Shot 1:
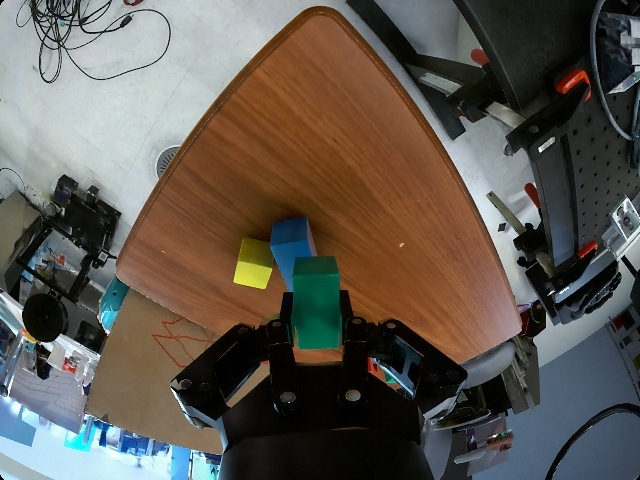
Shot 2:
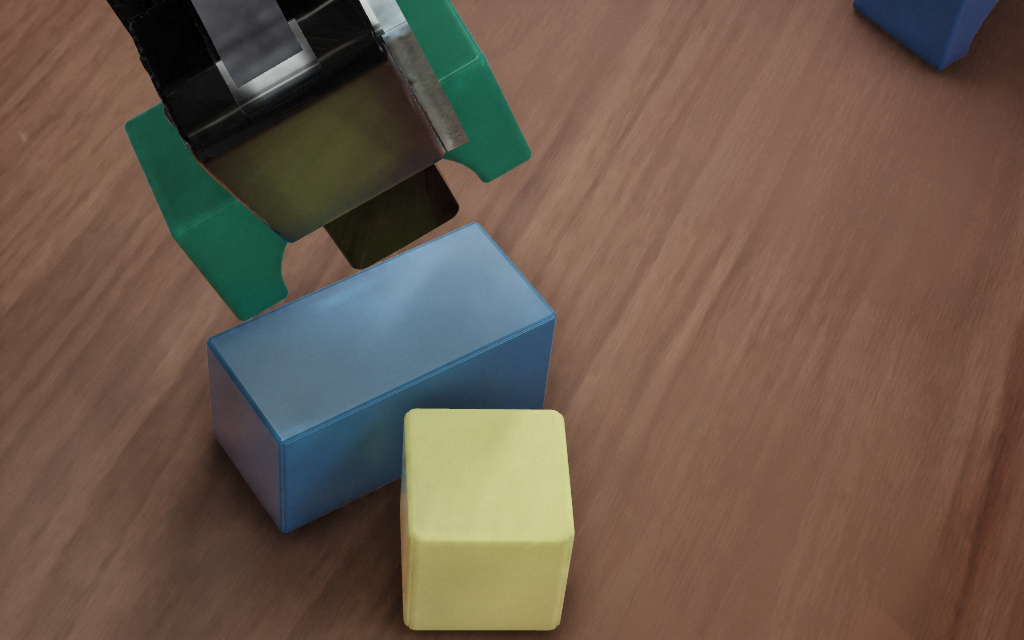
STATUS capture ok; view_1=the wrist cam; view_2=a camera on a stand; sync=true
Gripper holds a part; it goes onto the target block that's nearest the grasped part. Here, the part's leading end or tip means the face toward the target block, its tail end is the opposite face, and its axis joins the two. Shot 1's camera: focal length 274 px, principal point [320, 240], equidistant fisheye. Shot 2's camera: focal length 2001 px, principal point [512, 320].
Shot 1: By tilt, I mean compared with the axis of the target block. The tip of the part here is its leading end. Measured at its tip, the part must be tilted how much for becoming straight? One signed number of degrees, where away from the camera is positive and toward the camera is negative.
-23°
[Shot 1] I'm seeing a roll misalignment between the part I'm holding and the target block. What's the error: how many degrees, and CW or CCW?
10° CW
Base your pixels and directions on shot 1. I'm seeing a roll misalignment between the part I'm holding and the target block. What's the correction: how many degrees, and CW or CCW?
10° CCW
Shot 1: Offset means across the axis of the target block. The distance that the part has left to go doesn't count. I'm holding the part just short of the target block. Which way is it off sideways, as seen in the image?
Right.
